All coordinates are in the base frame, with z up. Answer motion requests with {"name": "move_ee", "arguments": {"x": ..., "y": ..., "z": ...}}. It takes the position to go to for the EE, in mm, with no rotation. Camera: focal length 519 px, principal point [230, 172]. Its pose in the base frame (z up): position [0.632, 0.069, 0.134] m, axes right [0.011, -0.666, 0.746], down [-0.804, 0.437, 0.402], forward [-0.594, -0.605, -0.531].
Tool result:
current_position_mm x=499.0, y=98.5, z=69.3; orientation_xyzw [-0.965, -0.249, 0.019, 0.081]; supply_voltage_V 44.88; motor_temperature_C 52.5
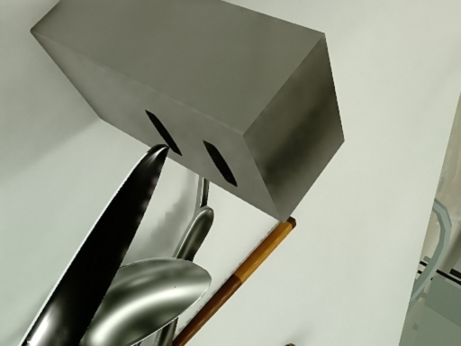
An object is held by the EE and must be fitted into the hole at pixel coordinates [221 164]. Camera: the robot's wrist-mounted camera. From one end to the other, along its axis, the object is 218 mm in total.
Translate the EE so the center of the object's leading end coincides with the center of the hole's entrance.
{"name": "move_ee", "arguments": {"x": 492.5, "y": 88.9, "z": 80.0}}
